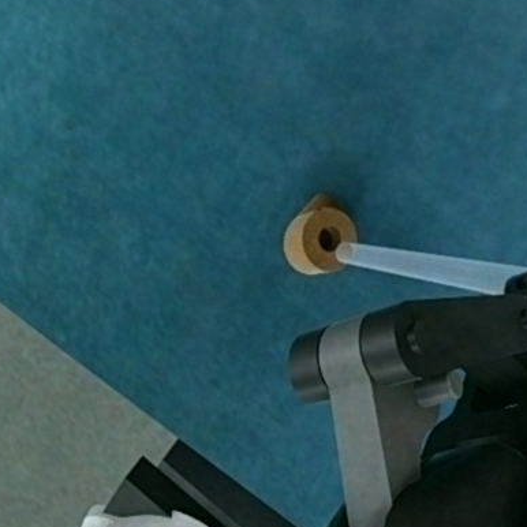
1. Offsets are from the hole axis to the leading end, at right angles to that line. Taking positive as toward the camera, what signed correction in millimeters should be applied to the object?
+2.6 mm
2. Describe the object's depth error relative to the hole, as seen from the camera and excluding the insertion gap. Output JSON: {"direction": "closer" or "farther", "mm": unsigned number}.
{"direction": "farther", "mm": 2.6}
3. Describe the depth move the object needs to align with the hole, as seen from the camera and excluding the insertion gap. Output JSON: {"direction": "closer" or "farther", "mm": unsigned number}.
{"direction": "closer", "mm": 2.6}
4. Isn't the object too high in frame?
No
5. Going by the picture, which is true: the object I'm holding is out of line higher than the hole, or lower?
lower
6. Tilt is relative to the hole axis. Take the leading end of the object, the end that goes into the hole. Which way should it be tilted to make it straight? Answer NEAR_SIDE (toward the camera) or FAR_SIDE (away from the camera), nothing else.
NEAR_SIDE
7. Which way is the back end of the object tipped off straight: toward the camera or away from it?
The back end is tipped toward the camera.
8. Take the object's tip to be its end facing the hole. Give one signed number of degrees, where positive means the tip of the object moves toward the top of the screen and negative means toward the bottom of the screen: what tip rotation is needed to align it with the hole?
-8
